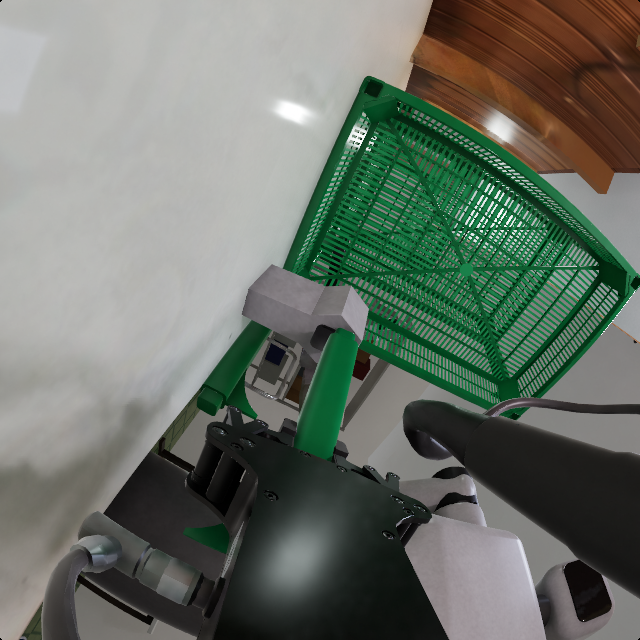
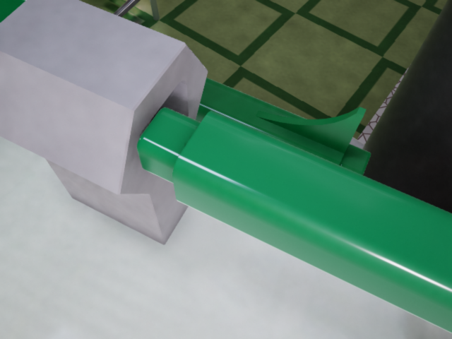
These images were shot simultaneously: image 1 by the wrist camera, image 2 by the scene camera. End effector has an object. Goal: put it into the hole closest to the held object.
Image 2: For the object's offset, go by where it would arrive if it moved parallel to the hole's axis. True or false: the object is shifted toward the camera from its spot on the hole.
True
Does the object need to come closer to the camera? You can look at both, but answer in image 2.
No.
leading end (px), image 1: (343, 337)
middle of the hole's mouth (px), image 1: (327, 340)
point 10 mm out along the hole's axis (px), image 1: (325, 347)
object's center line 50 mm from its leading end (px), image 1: (331, 380)
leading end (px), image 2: (153, 137)
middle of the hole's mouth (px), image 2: (168, 127)
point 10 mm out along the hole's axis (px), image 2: (194, 139)
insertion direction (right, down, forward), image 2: [-0.89, -0.41, 0.20]
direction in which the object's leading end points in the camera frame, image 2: [-0.89, -0.41, 0.20]
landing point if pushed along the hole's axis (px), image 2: (146, 134)
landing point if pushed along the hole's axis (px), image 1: (344, 335)
